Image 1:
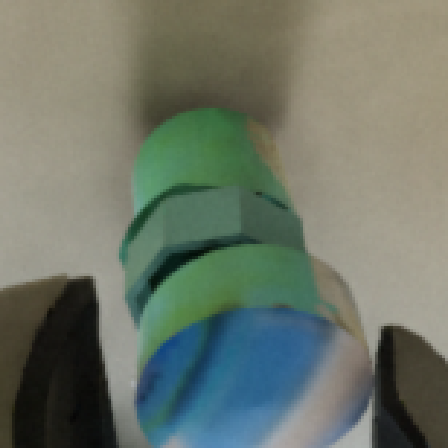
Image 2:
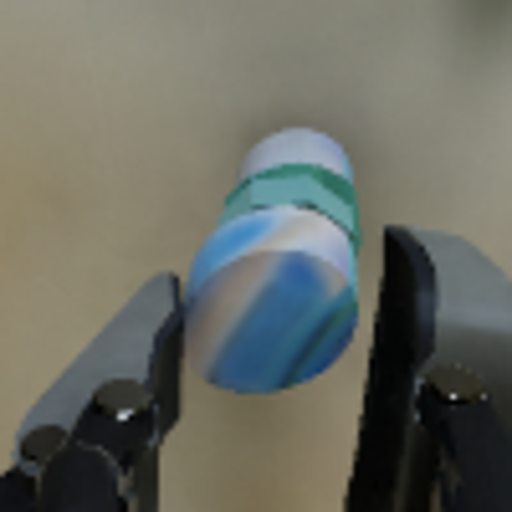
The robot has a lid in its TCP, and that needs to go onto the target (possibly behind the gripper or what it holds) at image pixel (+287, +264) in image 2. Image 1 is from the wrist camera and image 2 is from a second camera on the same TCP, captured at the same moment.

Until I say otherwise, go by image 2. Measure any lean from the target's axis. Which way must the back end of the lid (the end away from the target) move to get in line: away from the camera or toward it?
Toward it
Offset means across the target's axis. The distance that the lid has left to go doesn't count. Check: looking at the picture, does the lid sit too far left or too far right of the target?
Too far left
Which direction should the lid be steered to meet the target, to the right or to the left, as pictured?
It should be steered to the right.
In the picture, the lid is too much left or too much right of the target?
Too much left
